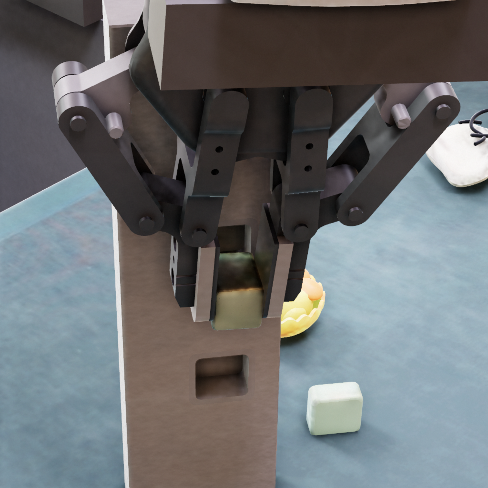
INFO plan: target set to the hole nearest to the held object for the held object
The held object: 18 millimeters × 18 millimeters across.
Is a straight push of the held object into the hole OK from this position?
No. Turn the held object 2.9° anticlockwise, as seen from its tail end. Then push it straight in.
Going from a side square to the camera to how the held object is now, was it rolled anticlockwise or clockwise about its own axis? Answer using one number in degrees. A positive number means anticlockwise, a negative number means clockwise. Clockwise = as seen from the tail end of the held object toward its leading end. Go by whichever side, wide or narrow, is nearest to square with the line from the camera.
-15.9
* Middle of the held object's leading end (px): [227, 271]
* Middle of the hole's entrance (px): [222, 249]
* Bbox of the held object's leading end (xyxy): [201, 250, 253, 292]
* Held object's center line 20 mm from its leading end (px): [236, 305]
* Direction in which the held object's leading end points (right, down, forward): [-0.18, -0.58, 0.80]
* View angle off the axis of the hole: 36.5°
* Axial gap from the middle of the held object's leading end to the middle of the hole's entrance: 13.2 mm
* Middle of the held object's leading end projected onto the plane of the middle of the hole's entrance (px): [221, 251]
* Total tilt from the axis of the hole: 0.8°
